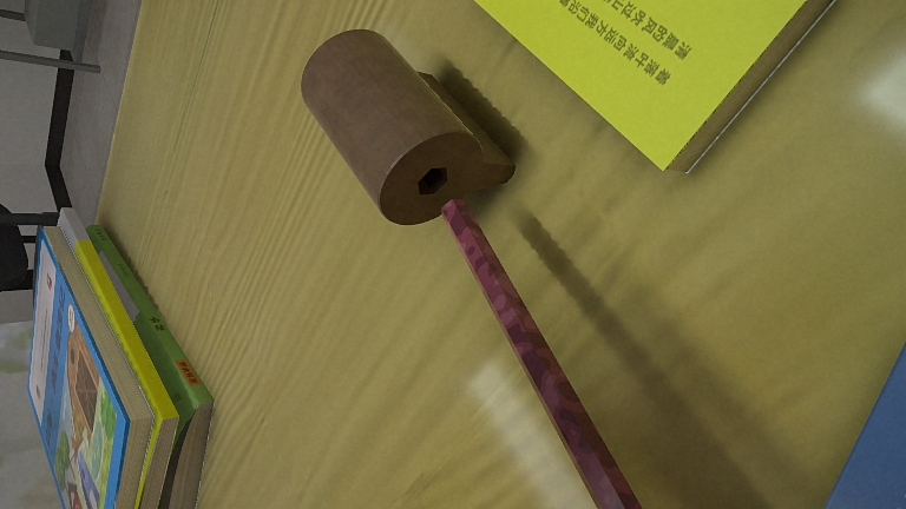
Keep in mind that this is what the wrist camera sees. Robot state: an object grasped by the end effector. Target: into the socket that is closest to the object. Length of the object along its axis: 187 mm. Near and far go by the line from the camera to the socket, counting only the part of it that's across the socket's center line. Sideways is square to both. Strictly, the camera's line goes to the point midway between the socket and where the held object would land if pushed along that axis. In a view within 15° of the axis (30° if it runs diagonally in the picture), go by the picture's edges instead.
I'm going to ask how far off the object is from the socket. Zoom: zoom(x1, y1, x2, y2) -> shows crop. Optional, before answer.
zoom(400, 150, 560, 310)
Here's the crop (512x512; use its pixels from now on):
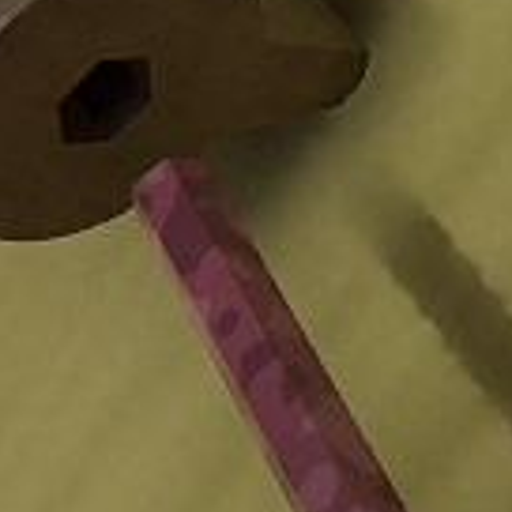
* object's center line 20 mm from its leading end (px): [272, 372]
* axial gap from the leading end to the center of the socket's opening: 8.8 mm
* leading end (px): [170, 188]
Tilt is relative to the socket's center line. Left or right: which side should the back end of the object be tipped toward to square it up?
Right
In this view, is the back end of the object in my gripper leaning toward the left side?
Yes
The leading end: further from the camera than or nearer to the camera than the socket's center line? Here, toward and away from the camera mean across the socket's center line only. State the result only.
further
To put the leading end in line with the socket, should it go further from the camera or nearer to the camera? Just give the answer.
nearer
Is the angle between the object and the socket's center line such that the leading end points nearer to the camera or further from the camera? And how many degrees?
further, 8 deg
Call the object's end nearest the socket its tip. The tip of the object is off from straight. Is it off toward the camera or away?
away
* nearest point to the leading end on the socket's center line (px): [162, 173]
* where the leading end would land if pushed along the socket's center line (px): [113, 117]
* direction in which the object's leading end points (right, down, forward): [-0.37, -0.71, 0.59]
